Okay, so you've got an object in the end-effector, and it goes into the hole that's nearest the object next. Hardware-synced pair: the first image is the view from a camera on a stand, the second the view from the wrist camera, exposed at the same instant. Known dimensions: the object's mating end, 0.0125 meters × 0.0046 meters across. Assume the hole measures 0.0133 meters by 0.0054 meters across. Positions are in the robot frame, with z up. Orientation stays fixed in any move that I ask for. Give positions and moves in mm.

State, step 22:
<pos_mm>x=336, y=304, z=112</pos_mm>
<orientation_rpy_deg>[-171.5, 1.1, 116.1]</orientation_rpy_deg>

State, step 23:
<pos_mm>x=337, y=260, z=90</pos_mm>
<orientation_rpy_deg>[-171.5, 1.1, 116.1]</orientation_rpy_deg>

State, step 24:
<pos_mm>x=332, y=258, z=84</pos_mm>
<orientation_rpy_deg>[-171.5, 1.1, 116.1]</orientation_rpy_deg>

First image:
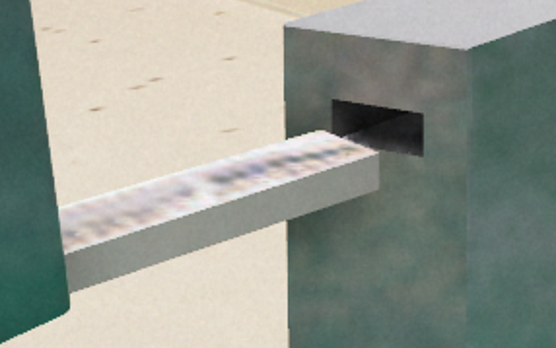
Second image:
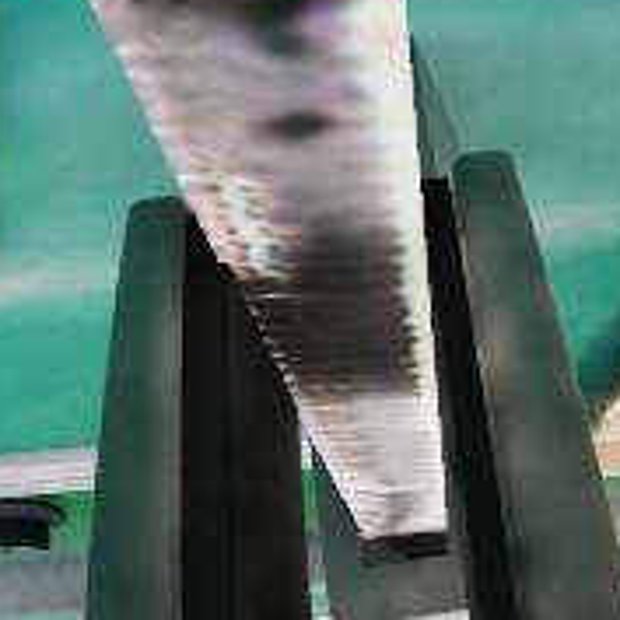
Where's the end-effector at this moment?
x=332, y=258, z=84
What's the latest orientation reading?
[-171.5, 1.1, 116.1]
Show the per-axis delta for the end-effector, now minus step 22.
x=-4, y=-46, z=-28
